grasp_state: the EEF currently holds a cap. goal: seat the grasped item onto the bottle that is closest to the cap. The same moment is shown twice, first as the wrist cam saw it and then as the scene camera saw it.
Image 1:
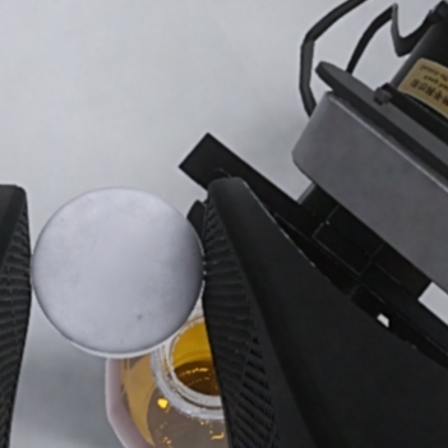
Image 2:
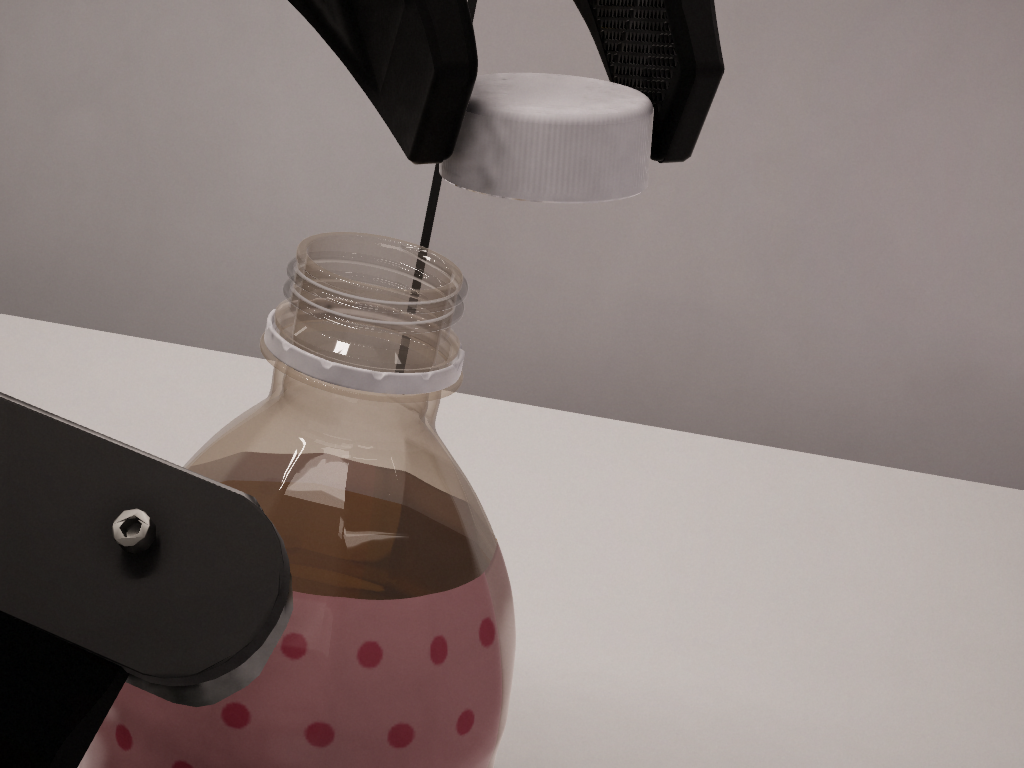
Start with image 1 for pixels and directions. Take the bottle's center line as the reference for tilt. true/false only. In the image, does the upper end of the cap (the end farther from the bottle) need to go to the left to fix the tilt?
true

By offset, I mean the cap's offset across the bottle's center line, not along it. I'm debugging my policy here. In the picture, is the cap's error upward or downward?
Upward

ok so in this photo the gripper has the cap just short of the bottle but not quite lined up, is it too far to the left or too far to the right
too far to the left

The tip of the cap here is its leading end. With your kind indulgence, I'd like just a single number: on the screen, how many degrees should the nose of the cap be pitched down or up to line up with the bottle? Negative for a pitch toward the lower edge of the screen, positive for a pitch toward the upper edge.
-6.3°

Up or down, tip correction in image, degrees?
Down 6.3°
